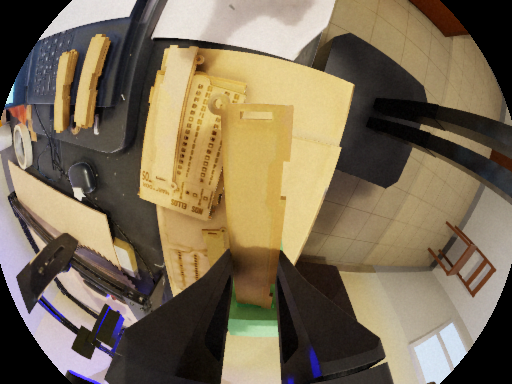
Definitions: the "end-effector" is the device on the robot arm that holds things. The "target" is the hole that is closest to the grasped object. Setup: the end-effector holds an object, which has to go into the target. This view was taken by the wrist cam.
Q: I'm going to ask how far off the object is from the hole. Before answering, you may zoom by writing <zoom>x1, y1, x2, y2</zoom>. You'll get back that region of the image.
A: <zoom>200, 200, 330, 330</zoom>
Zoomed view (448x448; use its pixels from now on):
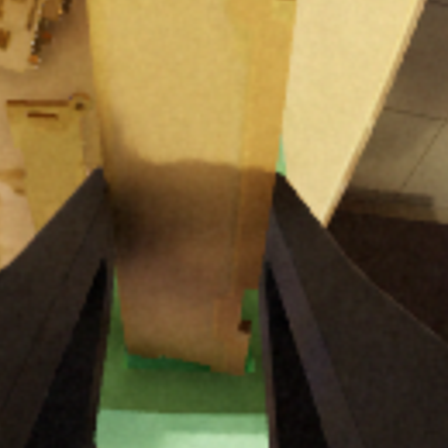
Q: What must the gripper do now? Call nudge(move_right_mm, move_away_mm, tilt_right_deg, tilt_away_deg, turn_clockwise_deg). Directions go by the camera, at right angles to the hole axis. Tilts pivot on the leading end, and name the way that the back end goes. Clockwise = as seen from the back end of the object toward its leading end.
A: nudge(0.6, 0.4, -1, 1, -11)
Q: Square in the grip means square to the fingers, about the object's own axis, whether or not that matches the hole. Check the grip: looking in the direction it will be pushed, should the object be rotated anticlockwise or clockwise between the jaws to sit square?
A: It should be rotated anticlockwise between the jaws.
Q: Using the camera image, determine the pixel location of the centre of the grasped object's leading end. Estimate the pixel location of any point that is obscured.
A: (185, 360)
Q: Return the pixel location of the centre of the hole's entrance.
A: (187, 359)
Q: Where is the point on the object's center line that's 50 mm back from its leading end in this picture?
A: (186, 221)
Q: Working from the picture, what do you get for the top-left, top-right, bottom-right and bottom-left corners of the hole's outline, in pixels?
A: (123, 345), (253, 349), (254, 371), (120, 367)
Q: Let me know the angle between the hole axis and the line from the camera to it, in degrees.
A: 28 degrees
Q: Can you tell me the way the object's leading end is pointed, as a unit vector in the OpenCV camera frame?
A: [-0.01, 0.88, 0.47]
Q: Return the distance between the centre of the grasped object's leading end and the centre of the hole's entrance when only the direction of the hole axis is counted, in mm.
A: 0.7 mm
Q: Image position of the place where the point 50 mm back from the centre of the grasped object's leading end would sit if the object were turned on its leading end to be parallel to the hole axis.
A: (183, 218)
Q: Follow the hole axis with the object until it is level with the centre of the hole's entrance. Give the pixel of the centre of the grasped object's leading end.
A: (185, 361)
